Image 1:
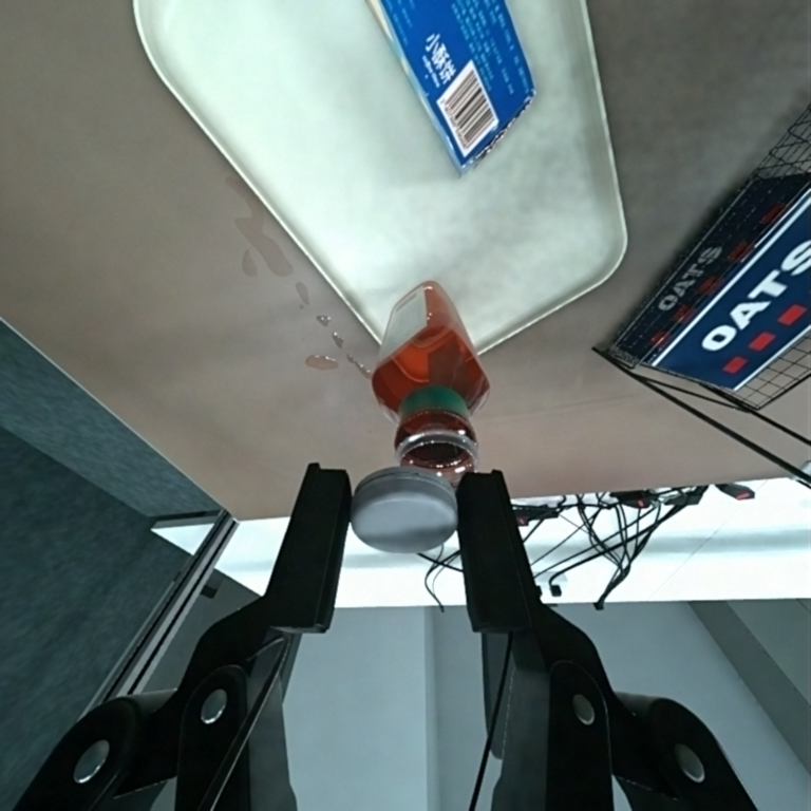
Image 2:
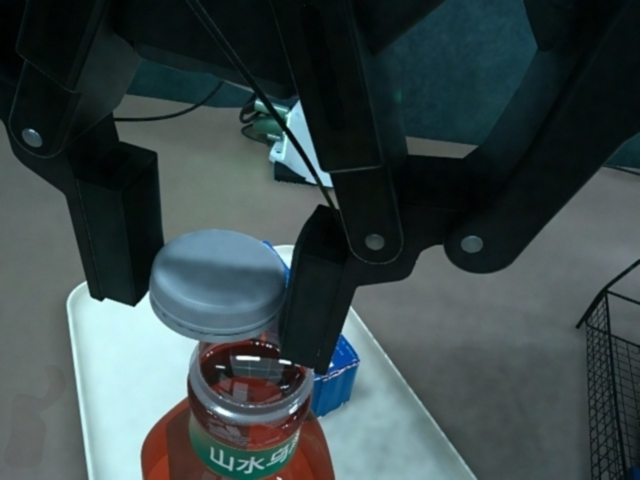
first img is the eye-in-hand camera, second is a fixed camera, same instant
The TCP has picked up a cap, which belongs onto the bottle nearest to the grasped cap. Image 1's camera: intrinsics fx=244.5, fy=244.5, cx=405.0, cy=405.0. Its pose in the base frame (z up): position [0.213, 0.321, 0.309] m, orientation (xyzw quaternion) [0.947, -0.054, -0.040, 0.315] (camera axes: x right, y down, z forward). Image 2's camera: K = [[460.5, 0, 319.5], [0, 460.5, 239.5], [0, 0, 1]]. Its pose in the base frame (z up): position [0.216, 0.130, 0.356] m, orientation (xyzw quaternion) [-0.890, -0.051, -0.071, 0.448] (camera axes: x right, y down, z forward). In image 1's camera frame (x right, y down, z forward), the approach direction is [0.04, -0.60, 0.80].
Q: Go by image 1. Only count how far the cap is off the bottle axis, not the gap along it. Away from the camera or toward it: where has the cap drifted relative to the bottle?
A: Toward it
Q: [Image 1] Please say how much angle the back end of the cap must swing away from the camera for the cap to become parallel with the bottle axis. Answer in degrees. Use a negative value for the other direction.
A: 3
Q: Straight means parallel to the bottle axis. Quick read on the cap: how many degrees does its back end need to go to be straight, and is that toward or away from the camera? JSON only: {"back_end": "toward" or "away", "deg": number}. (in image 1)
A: {"back_end": "away", "deg": 3}
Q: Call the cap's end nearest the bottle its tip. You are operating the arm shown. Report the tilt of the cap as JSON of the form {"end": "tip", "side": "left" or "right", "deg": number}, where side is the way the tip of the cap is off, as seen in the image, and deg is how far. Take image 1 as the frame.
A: {"end": "tip", "side": "left", "deg": 3}
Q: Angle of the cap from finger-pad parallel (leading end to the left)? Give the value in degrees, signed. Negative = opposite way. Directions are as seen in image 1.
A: 0
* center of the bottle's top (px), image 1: [438, 487]
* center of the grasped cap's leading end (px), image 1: [404, 500]
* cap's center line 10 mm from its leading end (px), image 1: [404, 524]
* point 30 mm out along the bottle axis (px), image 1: [443, 564]
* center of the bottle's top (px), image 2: [257, 336]
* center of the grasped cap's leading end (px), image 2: [218, 294]
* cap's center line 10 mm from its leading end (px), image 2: [221, 269]
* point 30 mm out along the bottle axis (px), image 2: [267, 263]
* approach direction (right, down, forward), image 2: [-0.17, 0.79, 0.59]
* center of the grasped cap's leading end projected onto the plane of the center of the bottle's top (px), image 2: [217, 315]
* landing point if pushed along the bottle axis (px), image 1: [405, 480]
